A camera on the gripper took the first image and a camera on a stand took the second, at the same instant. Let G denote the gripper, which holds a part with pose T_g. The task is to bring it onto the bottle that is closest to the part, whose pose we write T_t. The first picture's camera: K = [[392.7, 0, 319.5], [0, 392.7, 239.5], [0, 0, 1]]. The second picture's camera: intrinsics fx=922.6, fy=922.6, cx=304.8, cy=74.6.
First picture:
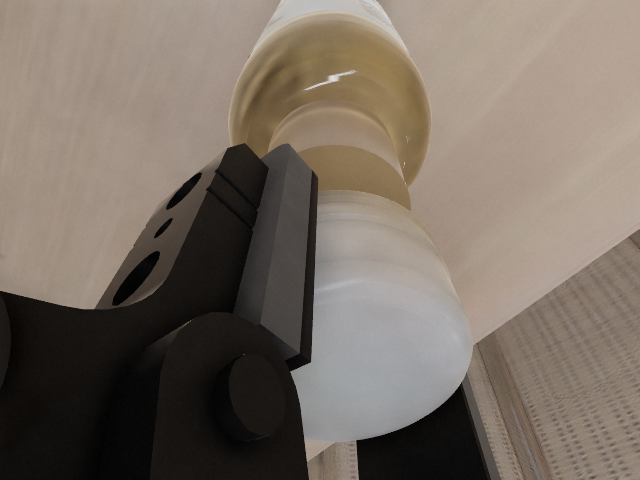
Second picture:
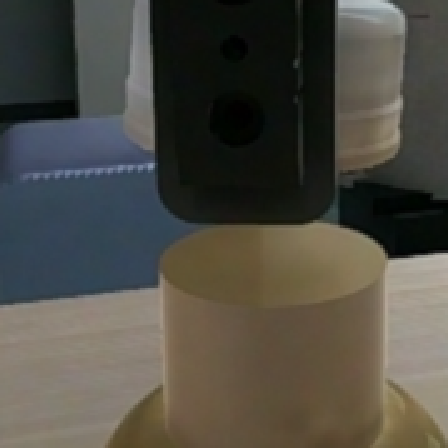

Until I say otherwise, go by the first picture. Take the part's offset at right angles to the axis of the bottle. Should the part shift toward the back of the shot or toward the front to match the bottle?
Toward the front
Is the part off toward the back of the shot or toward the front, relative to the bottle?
Toward the back
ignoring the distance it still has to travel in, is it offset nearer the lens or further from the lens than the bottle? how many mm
further from the lens, 1.7 mm
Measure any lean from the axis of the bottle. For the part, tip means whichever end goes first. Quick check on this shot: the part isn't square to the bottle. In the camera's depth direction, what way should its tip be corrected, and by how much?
Toward the camera, 4°
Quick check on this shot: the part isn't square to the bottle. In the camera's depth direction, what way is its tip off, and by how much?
Away from the camera, 4°
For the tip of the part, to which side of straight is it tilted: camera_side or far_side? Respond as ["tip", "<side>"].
["tip", "far_side"]
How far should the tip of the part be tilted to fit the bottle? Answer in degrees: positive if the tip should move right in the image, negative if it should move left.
+4°
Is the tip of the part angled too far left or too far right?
Too far left
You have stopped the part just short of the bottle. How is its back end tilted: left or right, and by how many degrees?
Right, 4°
